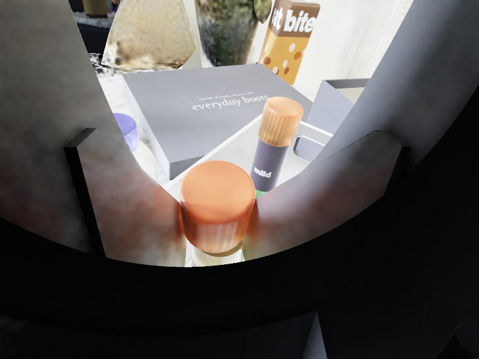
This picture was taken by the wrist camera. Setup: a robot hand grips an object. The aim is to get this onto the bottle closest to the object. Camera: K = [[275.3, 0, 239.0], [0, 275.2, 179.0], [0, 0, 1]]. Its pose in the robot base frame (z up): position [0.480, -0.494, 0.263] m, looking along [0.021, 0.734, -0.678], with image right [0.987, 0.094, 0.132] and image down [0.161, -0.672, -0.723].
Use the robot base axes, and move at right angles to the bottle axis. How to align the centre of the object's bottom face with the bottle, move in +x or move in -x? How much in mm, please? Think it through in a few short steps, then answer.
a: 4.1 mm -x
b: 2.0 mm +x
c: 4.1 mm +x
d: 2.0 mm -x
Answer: Move right ≈ 2.1 mm, along [1.00, 0.05, 0.00]
Move away from the camera ≈ 2.6 mm, along [-0.05, 1.00, 0.00]
x: 2.1 × 1.0 + 2.6 × -0.05 = 2.0 mm
Final answer: b

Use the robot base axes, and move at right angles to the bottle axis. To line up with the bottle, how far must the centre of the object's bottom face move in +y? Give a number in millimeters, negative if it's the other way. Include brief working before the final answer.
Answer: Move right ≈ 2.1 mm, along [1.00, 0.05, 0.00]
Move away from the camera ≈ 2.6 mm, along [-0.05, 1.00, 0.00]
y: 2.1 × 0.05 + 2.6 × 1.0 = 2.7 mm
Final answer: 2.7

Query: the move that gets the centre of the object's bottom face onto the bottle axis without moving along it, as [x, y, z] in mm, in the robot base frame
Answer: [2.0, 2.7, 0.0]

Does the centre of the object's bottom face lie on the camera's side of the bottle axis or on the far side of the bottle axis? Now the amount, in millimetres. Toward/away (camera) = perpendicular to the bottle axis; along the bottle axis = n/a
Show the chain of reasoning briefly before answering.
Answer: Leading end at (215, 221), bottle at (219, 234)
Gap along the axis ≈ 10.8 mm
Pushed straight on, it lands at (213, 238)
Its miss has a component of 5.6 px towards the camera
Scale that way ≈ 2.12 px/mm
Offset = 5.6 / 2.12 = 2.6 mm
Final answer: camera's side, 2.6 mm

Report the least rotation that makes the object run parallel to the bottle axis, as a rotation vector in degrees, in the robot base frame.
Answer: [-10, 0, 0]

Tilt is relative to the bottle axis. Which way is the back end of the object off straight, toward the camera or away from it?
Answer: Toward the camera, by 10°.
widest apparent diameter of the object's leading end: 65 px
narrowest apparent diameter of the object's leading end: 58 px
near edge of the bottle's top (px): (216, 256)
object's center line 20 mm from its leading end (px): (218, 191)
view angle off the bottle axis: 36 degrees
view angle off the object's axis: 28 degrees
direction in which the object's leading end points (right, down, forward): [-0.11, 0.59, 0.80]
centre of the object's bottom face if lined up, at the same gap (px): (221, 217)
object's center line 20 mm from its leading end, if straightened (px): (219, 182)
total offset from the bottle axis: 3.4 mm
